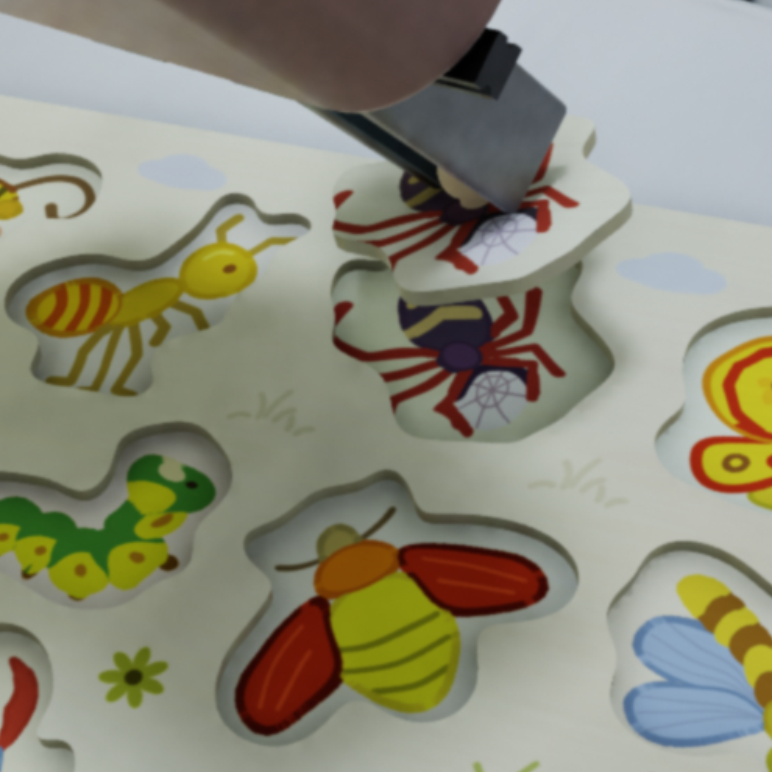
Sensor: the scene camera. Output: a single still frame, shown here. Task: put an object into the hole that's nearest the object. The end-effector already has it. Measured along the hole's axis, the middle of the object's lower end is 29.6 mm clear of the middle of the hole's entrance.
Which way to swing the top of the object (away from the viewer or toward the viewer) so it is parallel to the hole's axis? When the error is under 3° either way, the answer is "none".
Toward
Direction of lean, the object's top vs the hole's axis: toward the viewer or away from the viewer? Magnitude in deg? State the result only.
11° away
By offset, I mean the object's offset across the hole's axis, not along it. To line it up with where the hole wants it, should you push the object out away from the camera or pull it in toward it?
Pull in
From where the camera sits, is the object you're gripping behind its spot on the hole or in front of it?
Behind
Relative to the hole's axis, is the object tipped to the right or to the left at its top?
Left
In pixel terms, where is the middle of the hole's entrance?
[466, 326]
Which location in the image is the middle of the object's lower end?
[472, 208]
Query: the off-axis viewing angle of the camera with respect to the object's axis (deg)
59
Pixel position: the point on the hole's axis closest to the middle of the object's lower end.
[467, 225]
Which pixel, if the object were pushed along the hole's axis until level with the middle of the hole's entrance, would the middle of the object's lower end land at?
[471, 310]
